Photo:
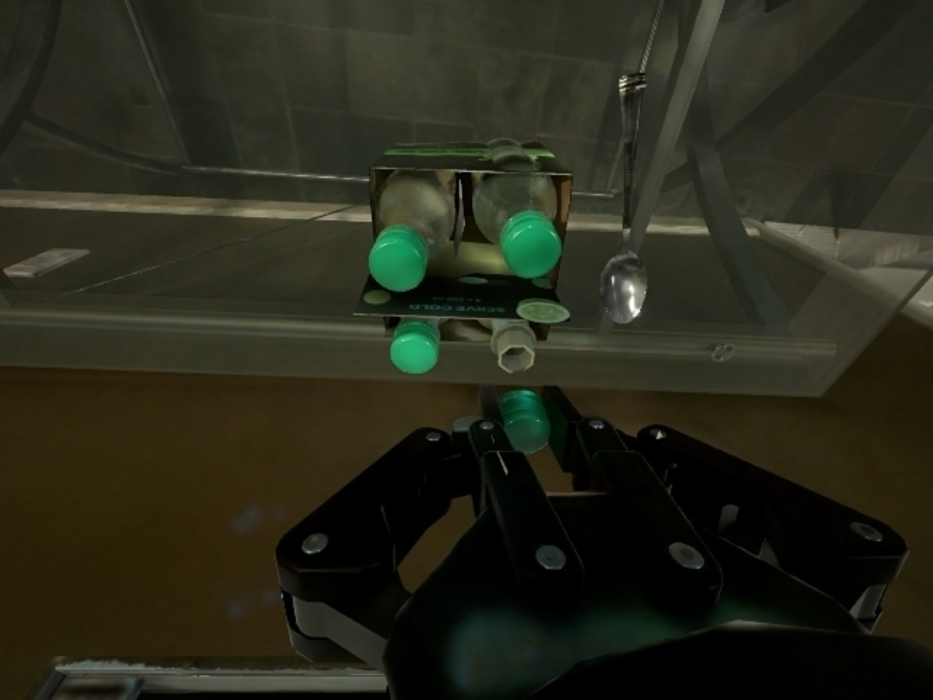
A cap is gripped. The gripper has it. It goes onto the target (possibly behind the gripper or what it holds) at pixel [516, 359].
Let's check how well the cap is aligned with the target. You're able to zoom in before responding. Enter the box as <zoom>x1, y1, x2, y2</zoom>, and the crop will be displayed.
<zoom>430, 310, 590, 470</zoom>
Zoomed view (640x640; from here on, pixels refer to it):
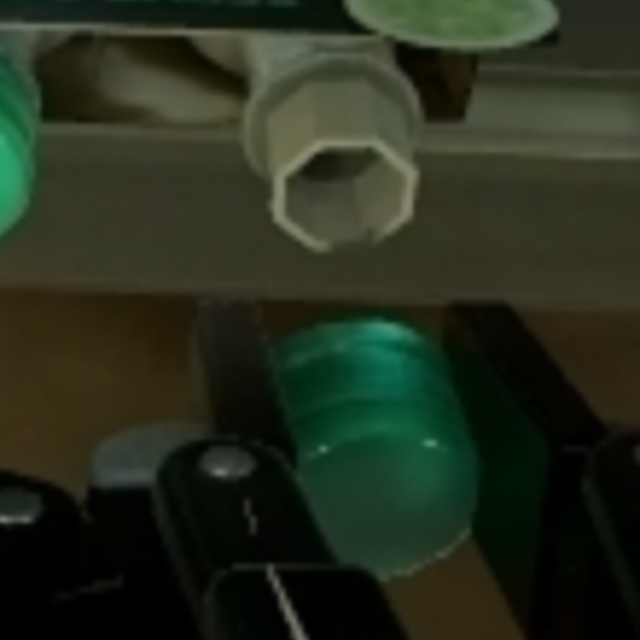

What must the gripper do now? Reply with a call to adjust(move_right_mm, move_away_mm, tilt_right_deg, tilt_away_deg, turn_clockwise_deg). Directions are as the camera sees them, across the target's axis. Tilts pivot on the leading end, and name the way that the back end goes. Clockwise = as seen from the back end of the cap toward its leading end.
adjust(4.0, -0.3, -2, 0, 0)

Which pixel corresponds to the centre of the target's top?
(343, 196)

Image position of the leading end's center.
(345, 396)

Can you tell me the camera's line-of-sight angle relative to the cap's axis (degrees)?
48

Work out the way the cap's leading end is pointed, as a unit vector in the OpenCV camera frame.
[-0.04, -0.61, 0.79]

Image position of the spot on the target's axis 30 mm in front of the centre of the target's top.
(373, 356)

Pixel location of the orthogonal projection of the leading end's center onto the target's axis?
(379, 389)

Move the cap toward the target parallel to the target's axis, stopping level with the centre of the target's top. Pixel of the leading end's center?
(314, 203)
